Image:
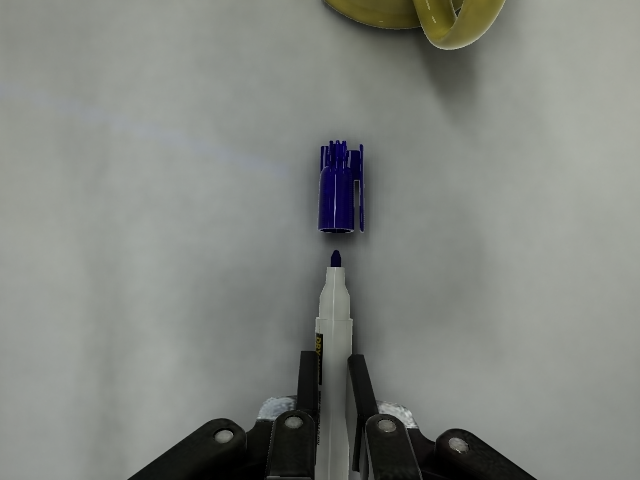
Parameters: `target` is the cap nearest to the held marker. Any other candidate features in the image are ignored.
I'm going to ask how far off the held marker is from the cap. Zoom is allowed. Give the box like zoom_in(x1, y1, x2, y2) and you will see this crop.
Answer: zoom_in(290, 210, 400, 320)
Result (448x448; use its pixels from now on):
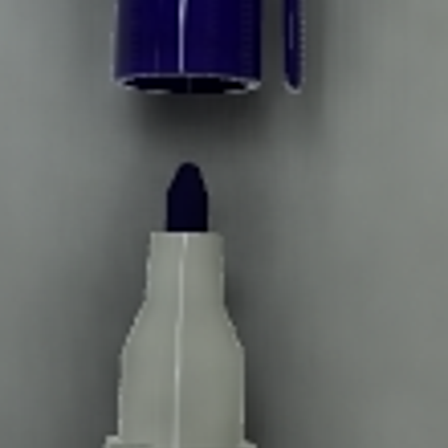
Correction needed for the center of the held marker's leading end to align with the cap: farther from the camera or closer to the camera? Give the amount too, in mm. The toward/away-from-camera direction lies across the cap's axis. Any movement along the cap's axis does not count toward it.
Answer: Can't tell exactly from this view: probably between 5.0 mm closer and 9.0 mm farther. A closer look or another angle would help.
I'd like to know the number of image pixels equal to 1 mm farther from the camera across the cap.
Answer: 1.3
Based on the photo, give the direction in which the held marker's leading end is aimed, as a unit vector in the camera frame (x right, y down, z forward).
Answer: [0.04, -0.99, 0.12]
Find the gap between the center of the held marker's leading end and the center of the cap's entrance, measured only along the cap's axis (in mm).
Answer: 8.3
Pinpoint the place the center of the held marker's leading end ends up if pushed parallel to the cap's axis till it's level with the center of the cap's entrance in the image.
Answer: (190, 81)
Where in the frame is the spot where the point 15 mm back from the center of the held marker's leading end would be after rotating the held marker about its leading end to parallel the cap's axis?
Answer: (184, 307)
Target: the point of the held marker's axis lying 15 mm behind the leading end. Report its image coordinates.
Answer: (184, 307)
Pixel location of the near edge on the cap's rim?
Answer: (186, 75)
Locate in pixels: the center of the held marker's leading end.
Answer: (188, 161)
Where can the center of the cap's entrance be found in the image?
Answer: (186, 84)
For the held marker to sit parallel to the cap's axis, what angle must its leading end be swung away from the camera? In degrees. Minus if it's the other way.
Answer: -1
